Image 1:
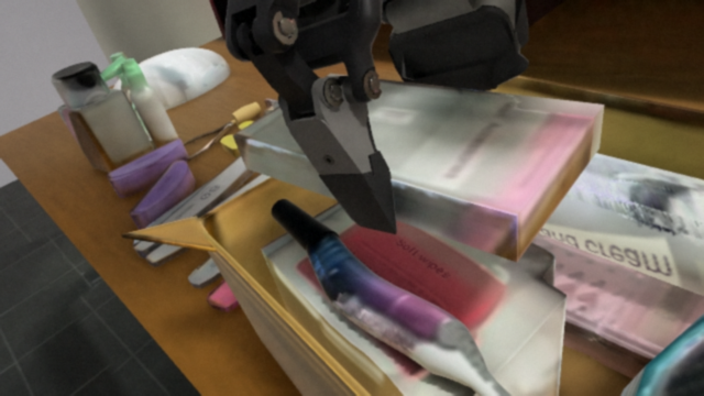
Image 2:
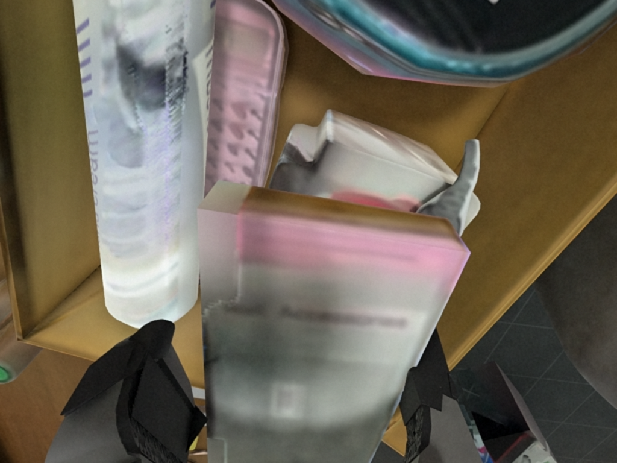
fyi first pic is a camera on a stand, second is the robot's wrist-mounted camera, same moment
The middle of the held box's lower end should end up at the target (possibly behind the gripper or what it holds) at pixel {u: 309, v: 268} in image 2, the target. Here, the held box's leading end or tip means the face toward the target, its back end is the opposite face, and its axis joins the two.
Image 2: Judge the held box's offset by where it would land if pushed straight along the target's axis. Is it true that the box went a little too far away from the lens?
Yes

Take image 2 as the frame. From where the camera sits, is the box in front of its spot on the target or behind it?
behind

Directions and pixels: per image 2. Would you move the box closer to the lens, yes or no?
Yes

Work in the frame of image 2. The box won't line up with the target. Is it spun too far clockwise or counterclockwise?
It's spun 13° too far counterclockwise.

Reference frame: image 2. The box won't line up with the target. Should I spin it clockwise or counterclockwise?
Spin it 13° clockwise.
